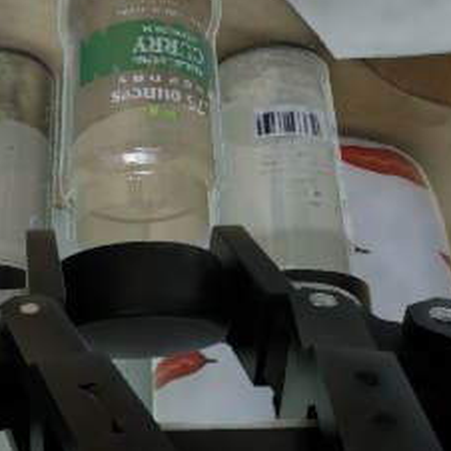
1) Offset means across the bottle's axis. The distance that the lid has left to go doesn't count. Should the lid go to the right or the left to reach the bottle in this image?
The right
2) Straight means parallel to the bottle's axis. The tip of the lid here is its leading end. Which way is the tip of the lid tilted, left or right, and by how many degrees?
Left, 3.8 degrees
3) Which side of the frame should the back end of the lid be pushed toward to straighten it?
Left
